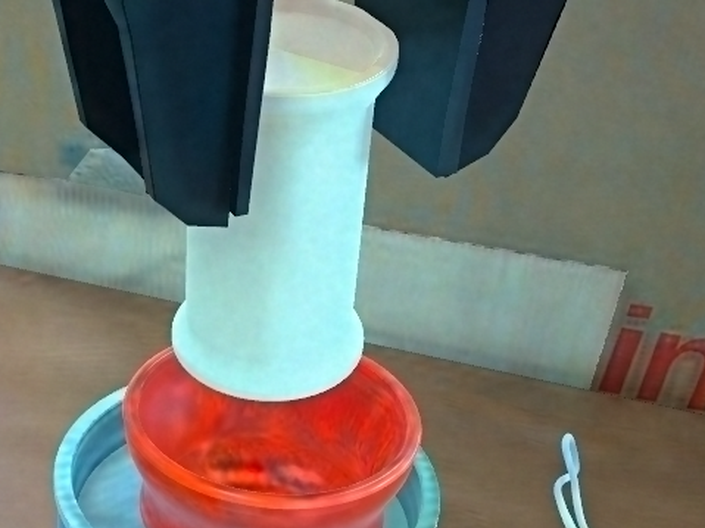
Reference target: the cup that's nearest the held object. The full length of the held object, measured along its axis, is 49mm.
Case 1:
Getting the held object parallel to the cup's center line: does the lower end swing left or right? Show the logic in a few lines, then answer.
Lower end at [267, 340]
30 mm back along its center line: [277, 170]
If it were straight, that would be at [285, 159]
The difference has a component of 7.7 px left
At about 7.2 px/mm, that's 7.7 / 7.2 = 1.1 mm
Its rear end leans asin(1.1 / 30) = 2° that way, so its lower end points right
So: left
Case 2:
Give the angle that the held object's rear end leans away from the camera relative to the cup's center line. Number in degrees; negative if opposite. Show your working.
If it were straight, the held object would be seen about 58° from end-on
It's seen about 52° from end-on
Its rear end leans 58 - 52 = 6° toward the camera, so its lower end points away from the camera
So: -6
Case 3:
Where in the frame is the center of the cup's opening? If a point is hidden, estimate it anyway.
[272, 406]
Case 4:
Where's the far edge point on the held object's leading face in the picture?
[273, 285]
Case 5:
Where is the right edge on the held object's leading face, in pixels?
[362, 348]
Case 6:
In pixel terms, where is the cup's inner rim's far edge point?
[279, 335]
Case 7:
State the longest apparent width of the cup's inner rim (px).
272 px
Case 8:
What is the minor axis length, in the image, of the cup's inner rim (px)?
154 px
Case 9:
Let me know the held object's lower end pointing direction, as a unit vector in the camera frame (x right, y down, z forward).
[-0.01, 0.74, 0.67]
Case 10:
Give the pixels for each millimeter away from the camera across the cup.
3.6
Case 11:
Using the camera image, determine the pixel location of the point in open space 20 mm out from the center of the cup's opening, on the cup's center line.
[284, 297]
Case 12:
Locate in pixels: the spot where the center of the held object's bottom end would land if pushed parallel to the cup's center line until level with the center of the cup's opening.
[260, 404]
